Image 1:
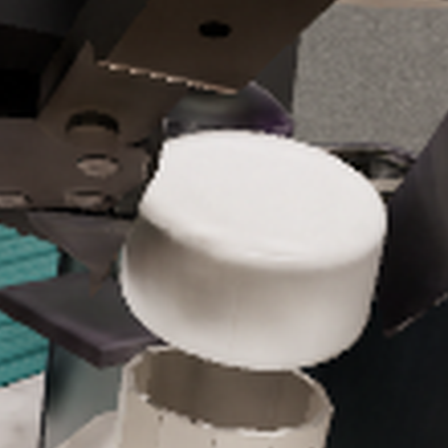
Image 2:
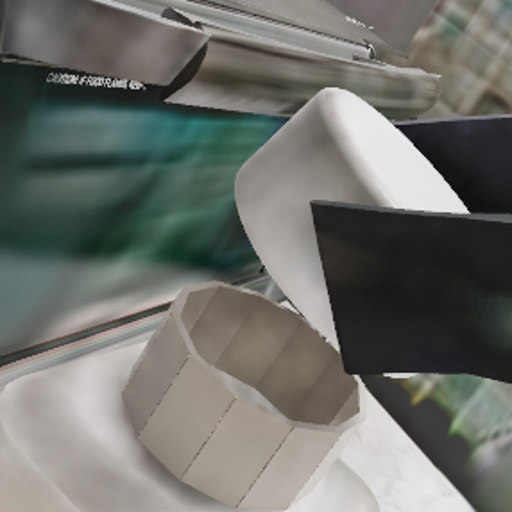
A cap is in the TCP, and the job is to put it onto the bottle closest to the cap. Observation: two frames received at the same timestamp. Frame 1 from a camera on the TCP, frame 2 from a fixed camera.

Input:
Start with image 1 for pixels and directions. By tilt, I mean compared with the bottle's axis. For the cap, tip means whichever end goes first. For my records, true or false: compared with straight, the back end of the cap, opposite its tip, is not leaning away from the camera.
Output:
True
